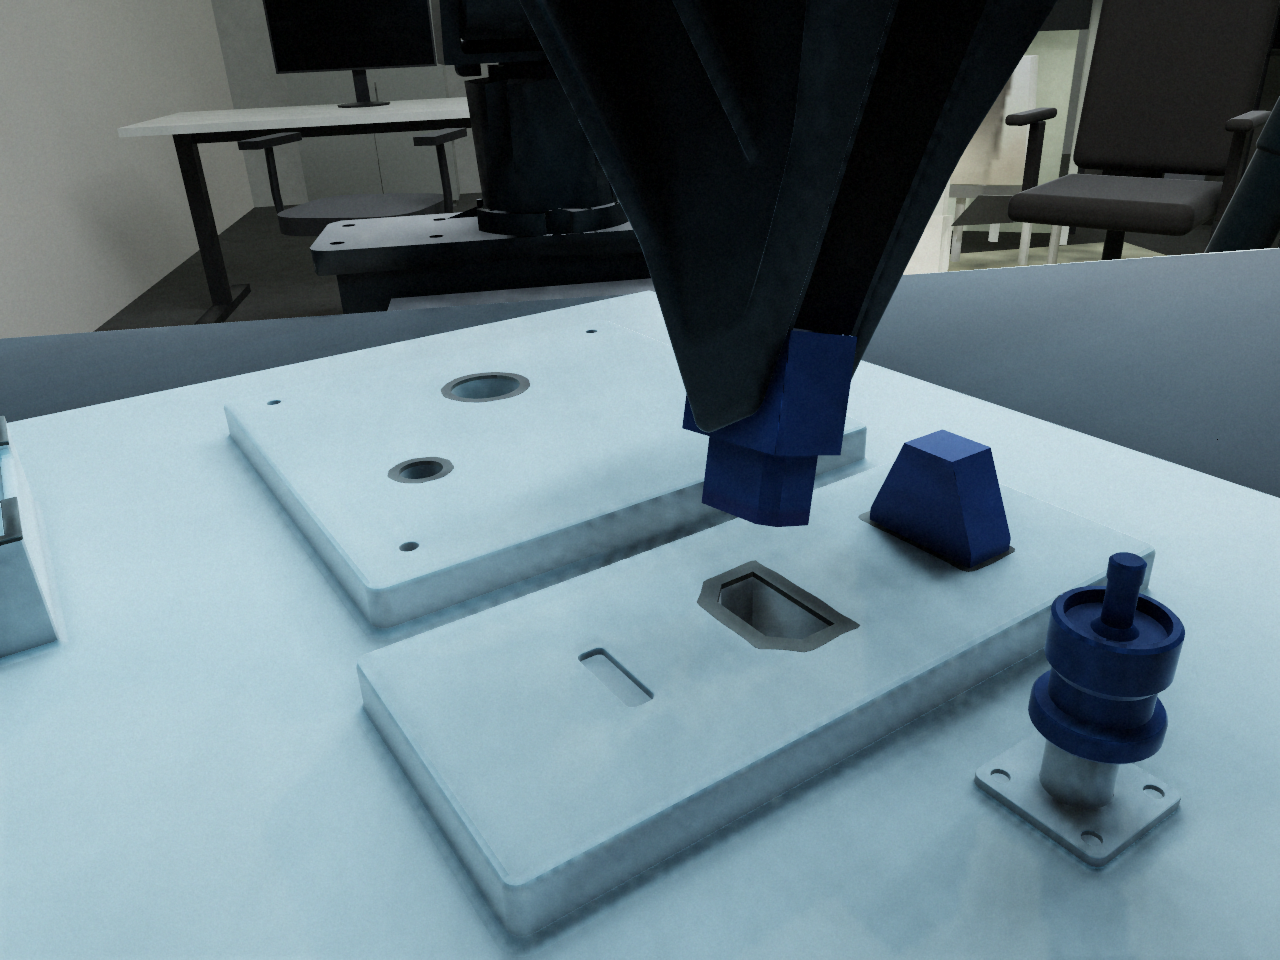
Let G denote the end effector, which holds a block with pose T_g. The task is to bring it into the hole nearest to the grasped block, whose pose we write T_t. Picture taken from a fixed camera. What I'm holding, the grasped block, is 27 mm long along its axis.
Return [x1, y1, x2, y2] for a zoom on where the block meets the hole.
[600, 320, 970, 690]
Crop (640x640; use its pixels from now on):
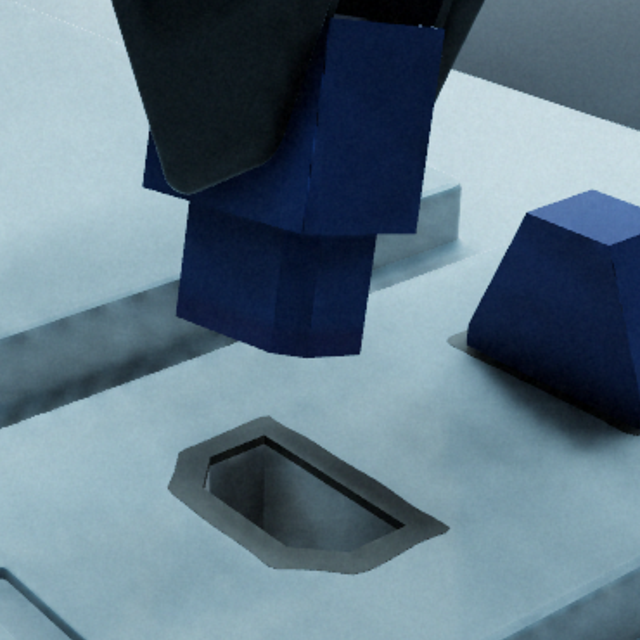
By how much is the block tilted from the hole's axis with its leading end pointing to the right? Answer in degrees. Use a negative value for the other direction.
-6.6
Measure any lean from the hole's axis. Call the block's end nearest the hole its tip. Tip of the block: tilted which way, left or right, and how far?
6.6° to the left
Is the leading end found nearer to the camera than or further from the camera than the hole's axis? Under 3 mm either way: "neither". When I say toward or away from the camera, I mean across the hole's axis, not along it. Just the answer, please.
neither
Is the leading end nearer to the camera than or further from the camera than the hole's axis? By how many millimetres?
2.4 mm further
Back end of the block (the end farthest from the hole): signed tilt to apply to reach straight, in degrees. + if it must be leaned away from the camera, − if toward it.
-15.4°
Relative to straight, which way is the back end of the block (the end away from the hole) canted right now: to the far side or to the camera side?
Far side
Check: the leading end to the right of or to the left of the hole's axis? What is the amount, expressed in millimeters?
2.8 mm left
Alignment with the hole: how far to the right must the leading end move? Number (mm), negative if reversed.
2.8
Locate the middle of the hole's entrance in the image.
[288, 496]
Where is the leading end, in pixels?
[257, 332]
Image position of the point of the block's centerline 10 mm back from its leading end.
[273, 215]
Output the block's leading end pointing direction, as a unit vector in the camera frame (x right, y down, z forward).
[-0.11, 0.98, 0.19]
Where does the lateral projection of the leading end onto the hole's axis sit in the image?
[291, 346]
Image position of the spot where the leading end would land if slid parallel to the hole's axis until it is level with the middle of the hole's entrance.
[256, 481]
